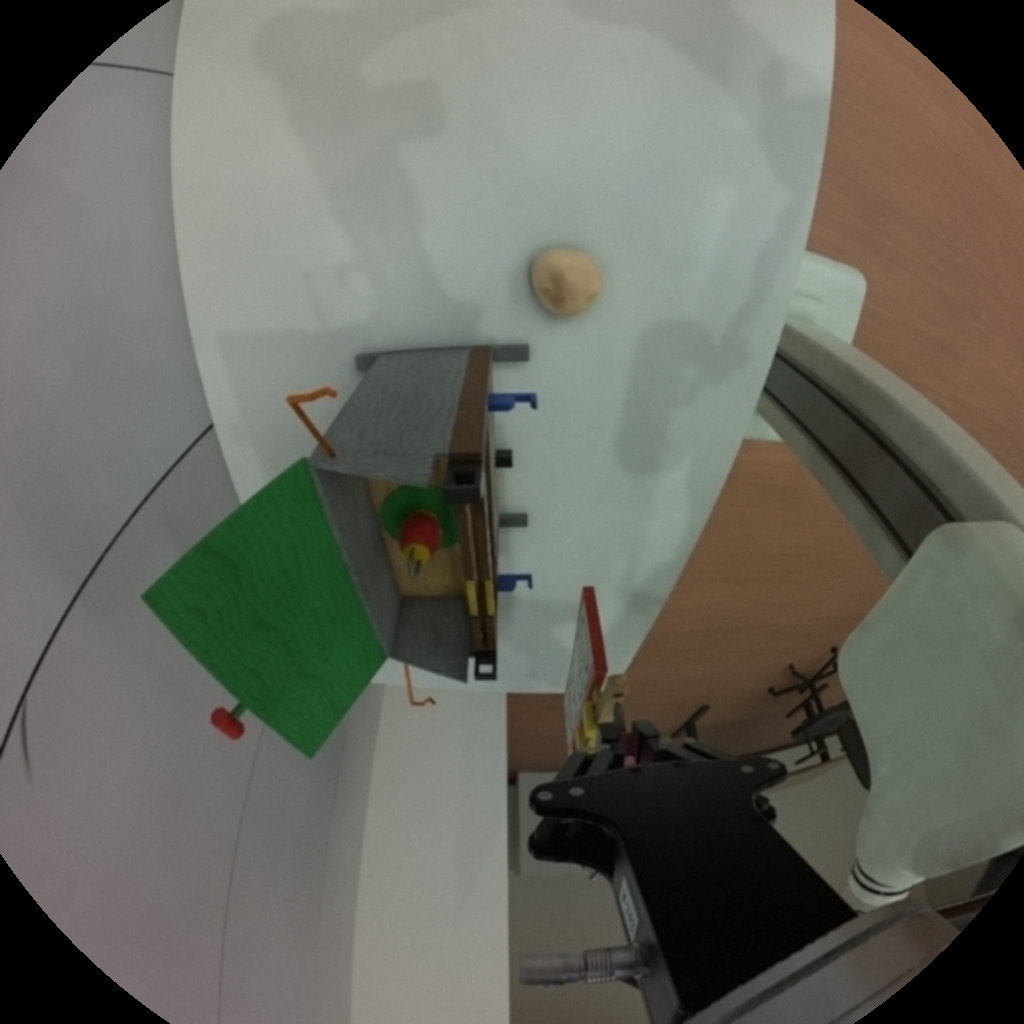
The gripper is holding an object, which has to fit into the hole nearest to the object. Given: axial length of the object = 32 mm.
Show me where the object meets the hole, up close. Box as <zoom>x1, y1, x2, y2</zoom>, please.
<zoom>580, 650, 680, 750</zoom>
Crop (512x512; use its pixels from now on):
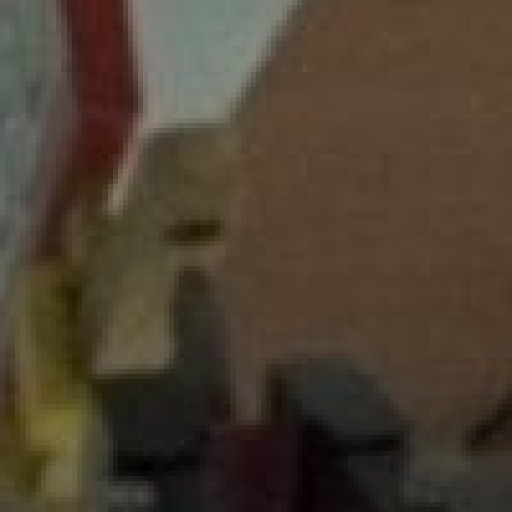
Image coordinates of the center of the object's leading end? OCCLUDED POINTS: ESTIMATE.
(190, 266)
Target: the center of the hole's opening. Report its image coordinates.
(189, 233)
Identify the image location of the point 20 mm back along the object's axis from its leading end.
(213, 455)
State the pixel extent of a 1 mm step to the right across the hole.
10.1
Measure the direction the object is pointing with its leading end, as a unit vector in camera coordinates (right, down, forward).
[0.02, -0.65, 0.76]
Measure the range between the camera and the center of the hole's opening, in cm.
22.3 cm
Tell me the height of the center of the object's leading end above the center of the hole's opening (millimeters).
4 mm
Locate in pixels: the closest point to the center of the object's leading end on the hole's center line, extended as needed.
(196, 273)
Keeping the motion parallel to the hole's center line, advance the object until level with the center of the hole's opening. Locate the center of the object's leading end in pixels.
(184, 225)
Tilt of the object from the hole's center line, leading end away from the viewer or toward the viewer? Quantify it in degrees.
away, 1 deg
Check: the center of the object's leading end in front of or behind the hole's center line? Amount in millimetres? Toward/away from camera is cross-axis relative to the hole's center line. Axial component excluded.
in front, 2 mm
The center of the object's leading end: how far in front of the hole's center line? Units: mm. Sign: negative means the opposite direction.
+2
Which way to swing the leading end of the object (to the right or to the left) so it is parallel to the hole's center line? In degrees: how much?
left, 1 deg
